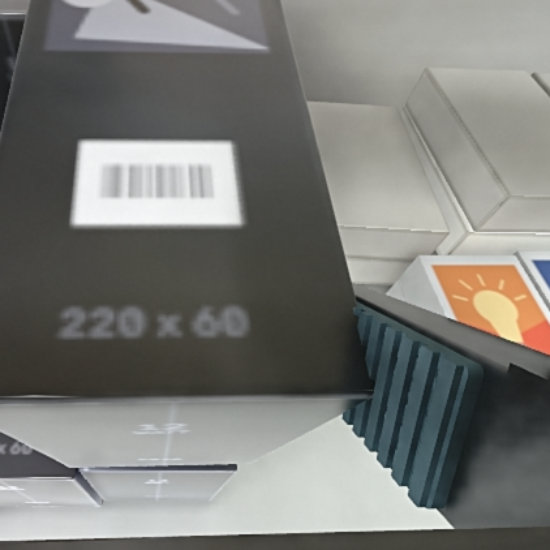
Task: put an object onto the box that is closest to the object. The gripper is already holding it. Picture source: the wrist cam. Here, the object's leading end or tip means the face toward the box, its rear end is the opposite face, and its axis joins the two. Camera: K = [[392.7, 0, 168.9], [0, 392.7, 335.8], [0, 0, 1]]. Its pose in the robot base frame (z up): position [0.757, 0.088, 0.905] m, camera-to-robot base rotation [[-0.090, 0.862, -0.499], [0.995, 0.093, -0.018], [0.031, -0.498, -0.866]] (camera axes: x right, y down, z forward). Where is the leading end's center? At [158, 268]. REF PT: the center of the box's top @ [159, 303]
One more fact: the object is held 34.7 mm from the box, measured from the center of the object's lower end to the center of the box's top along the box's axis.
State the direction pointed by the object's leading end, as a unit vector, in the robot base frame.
[-0.10, 0.00, -1.00]
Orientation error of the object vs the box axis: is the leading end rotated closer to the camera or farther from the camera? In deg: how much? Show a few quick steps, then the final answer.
If it were straight, the object would be seen about 40° from end-on
It's seen about 34° from end-on
Its rear end leans 40 - 34 = 6° closer to the camera, so its leading end points farther from the camera
=> Farther, 6°
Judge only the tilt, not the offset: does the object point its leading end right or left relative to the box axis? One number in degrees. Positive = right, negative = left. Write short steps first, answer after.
Leading end at [158, 268]
50 mm back along its center line: [158, 194]
If it were straight, that would be at [158, 185]
The difference has a component of 0.6 px left
At about 2.61 px/mm, that's 0.6 / 2.61 = 0.2 mm
Its rear end leans asin(0.2 / 50) = 0° that way
=> 0
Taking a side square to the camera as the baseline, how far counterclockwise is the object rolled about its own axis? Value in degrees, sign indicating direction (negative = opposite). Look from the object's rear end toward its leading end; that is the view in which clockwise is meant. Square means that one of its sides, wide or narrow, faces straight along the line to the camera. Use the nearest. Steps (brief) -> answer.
Across its leading end, its midline runs from [83, 269] to [231, 268]
Square to the camera, that would run from [83, 268] to [231, 269]
So it's rolled about 1° counterclockwise
=> +1
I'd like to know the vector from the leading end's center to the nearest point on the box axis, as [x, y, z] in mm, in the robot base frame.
[-3.4, 0.9, 0.0]
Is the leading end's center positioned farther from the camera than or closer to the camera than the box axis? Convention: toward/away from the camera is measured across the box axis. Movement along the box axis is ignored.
Closer
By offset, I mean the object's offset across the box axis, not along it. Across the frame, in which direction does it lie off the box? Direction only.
left
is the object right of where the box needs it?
no
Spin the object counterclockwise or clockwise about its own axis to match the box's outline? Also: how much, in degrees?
Clockwise, 1°
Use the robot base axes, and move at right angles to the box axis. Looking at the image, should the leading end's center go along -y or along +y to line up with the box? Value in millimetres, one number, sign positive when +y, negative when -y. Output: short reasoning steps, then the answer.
Move right ≈ 1.2 mm, along [-0.09, 1.00, 0.00]
Move farther from the camera ≈ 3.3 mm, along [-1.00, -0.09, 0.00]
y: 1.2 × 1.0 + 3.3 × -0.09 = 0.9 mm
=> +0.9
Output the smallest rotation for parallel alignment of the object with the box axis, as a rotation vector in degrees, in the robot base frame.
[0, -6, 0]
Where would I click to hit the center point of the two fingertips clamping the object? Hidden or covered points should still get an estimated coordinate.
[160, 309]
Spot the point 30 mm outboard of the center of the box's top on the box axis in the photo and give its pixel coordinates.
[160, 269]
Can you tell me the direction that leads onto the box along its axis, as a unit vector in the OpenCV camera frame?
[-0.03, 0.50, 0.87]
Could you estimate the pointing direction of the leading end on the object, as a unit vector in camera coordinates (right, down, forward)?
[-0.03, 0.41, 0.91]
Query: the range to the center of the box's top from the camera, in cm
22.7 cm
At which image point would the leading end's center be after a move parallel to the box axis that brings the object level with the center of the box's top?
[157, 308]
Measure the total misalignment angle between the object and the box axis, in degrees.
6°
